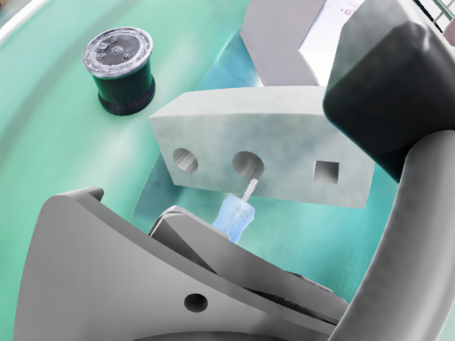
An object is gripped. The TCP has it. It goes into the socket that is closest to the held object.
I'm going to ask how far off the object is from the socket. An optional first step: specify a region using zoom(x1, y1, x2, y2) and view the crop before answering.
zoom(180, 120, 300, 240)
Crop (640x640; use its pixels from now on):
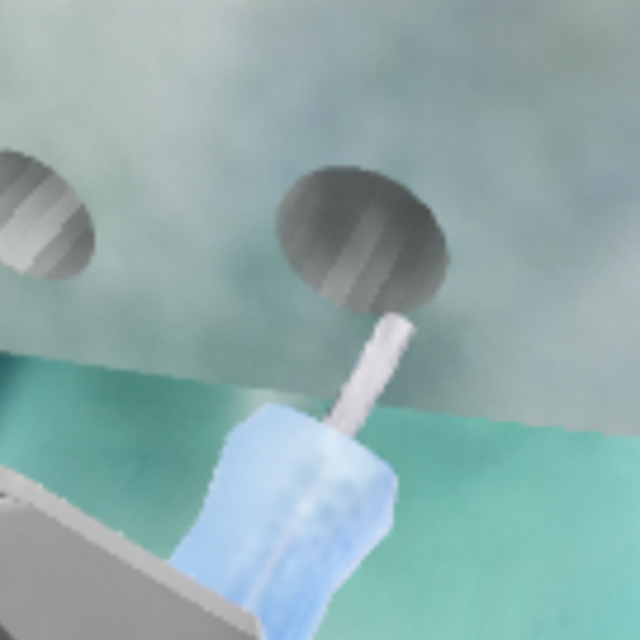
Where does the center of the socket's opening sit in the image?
(360, 243)
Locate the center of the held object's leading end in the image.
(399, 322)
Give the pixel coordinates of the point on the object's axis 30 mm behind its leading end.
(267, 551)
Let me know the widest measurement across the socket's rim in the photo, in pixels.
182 px
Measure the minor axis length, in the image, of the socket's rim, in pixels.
136 px
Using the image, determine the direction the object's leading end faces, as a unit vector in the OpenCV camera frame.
[0.50, -0.83, 0.25]
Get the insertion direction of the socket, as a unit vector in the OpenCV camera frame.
[0.39, -0.59, 0.70]
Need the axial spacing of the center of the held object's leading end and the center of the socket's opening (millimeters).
6 mm
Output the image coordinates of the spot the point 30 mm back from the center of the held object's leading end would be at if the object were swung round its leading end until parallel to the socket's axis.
(304, 513)
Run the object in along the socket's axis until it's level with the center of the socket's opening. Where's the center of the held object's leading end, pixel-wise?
(416, 288)
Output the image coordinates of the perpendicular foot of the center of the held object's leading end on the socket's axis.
(342, 276)
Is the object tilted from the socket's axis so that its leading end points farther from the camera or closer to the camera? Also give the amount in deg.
closer, 30 degrees
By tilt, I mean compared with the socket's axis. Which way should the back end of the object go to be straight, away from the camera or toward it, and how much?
Toward the camera, 30 degrees.
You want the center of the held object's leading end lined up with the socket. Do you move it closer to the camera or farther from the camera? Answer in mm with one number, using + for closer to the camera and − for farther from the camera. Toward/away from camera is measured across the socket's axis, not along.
2
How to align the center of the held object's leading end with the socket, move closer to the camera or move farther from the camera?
closer
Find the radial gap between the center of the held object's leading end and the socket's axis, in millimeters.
8 mm
